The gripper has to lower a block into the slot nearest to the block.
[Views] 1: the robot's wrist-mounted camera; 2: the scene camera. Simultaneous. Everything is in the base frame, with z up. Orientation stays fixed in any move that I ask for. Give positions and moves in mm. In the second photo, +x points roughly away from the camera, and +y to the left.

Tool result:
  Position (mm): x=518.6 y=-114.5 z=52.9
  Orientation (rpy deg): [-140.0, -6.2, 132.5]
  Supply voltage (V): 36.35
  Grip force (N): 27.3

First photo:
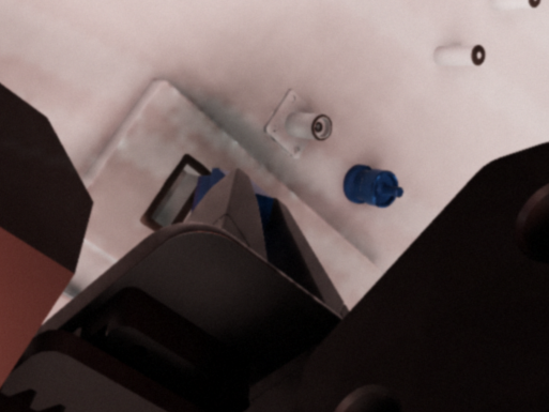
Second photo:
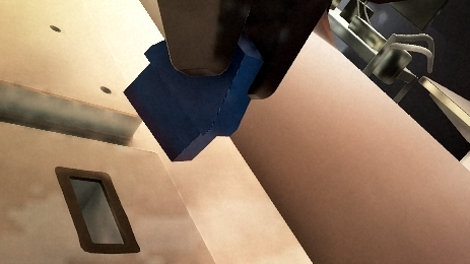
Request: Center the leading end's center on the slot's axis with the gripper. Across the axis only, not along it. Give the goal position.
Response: x=514.7 y=-114.1 z=52.9
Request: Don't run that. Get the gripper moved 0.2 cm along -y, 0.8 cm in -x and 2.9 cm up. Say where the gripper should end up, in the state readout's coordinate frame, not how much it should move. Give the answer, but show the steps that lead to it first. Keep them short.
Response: Now at x=518.6 y=-114.5 z=52.9
Move by x=-8.0 y=-2.0 z=29.0
x: 518.6 - 8.0 = 510.6
y: -114.5 - 2.0 = -116.5
z: 52.9 + 29.0 = 81.9
Answer: x=510.6 y=-116.5 z=81.9
